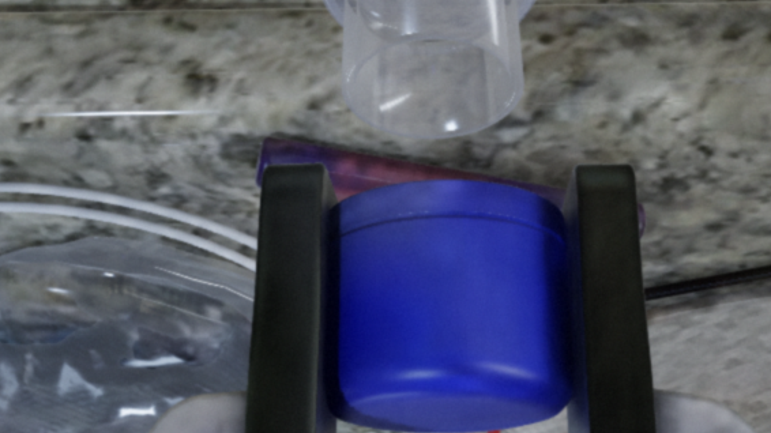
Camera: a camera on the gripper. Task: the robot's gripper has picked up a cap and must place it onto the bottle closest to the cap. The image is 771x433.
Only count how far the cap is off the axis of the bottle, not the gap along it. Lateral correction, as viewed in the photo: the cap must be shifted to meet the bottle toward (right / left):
Left
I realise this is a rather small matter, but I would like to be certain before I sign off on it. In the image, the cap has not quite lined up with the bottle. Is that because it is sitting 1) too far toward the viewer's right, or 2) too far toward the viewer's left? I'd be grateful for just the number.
1
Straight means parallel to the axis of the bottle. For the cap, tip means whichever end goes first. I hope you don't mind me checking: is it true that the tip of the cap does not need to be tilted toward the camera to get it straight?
Yes
